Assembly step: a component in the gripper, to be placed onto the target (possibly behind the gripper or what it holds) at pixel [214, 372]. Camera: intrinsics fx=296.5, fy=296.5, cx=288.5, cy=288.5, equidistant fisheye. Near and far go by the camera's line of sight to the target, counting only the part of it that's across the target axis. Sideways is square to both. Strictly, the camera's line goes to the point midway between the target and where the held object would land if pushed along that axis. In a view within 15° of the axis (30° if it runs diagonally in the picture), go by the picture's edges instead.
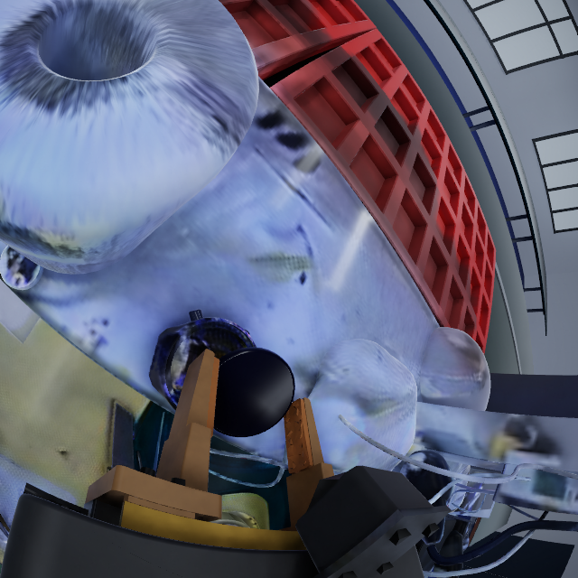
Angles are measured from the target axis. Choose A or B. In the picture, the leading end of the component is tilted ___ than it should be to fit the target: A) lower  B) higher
B
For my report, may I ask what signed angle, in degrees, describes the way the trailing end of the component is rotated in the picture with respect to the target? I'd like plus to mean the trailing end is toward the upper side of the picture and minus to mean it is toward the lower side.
-17°
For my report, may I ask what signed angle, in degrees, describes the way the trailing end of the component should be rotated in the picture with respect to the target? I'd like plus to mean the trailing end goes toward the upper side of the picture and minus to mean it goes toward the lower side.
+17°
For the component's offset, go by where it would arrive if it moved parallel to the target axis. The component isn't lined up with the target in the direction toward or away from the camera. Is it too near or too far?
Too far
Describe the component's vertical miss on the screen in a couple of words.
Too far down
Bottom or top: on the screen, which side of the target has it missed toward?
bottom
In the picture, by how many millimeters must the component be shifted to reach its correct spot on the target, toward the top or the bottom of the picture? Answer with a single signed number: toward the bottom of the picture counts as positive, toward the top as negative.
-2.8 mm
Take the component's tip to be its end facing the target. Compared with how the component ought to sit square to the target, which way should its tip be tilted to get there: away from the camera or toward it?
Toward it
